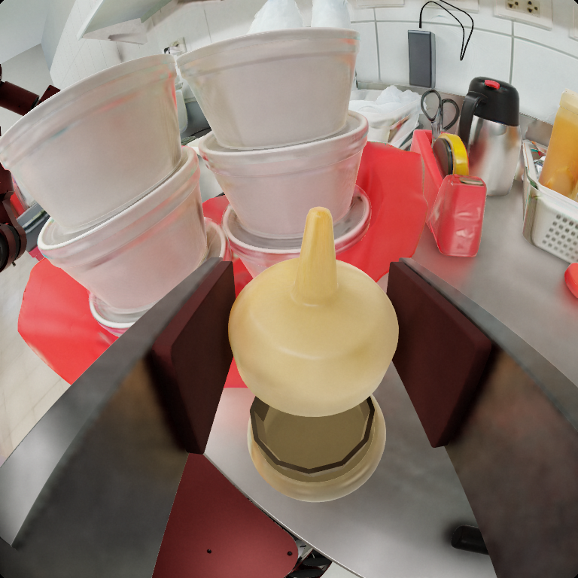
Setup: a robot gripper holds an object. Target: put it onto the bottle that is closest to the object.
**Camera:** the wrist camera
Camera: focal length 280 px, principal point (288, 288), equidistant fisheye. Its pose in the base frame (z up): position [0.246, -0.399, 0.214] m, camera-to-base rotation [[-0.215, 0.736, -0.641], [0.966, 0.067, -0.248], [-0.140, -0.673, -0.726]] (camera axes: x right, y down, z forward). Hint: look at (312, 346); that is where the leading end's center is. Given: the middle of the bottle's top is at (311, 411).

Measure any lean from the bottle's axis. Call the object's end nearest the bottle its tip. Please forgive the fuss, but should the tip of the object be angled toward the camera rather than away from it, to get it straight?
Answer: No
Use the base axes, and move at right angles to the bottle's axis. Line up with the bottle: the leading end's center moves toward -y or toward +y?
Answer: +y
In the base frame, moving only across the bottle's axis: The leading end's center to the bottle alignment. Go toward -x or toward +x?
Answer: +x
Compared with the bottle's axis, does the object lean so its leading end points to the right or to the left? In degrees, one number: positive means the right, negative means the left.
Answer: -7
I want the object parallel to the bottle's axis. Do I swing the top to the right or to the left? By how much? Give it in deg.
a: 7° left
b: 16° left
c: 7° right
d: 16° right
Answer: a
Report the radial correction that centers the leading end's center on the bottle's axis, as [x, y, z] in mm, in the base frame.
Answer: [14.8, 1.5, 0.0]
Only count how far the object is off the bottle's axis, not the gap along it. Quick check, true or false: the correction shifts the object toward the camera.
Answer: True
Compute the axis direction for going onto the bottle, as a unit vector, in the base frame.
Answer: [0.00, 0.00, -1.00]
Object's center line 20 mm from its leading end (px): (315, 295)
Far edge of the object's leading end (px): (301, 294)
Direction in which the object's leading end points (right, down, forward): [0.02, 0.73, 0.68]
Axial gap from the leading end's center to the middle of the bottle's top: 12.3 mm
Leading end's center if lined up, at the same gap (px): (307, 397)
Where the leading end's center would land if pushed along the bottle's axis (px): (314, 366)
